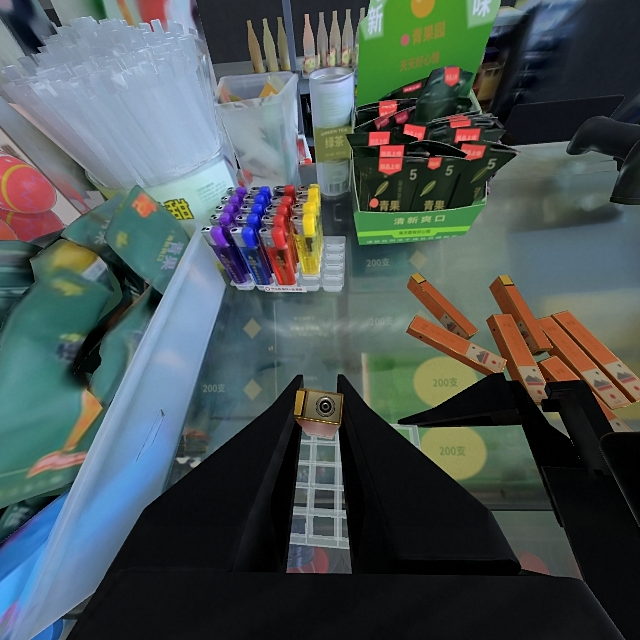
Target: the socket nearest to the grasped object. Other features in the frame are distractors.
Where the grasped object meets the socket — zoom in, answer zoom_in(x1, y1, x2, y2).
zoom_in(280, 390, 380, 490)
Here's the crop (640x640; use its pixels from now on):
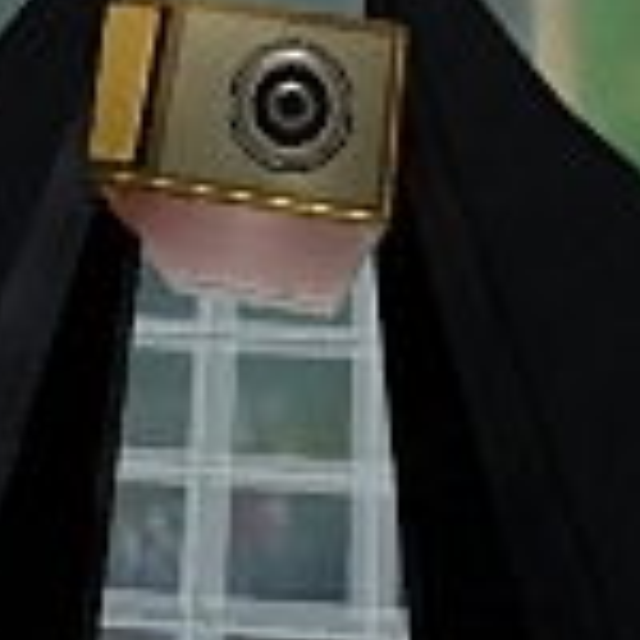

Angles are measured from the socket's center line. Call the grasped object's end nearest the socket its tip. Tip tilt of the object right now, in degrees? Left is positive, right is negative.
+4°

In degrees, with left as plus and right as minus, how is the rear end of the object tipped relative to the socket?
-4°

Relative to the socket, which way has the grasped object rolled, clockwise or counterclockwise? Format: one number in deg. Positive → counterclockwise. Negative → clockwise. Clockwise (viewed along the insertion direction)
-6

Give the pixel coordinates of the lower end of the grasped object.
(260, 245)

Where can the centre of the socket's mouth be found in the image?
(290, 267)

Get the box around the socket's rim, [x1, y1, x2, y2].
[211, 205, 368, 331]

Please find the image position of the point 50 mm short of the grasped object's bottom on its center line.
(255, 177)

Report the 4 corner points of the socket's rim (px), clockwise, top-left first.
(216, 205), (367, 209), (368, 331), (211, 327)

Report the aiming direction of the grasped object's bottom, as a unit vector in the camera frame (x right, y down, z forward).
[0.01, 0.52, 0.86]

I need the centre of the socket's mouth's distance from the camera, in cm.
18.9 cm

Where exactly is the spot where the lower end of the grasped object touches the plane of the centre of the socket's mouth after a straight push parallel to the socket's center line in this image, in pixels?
(272, 264)

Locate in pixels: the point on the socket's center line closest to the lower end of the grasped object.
(280, 248)
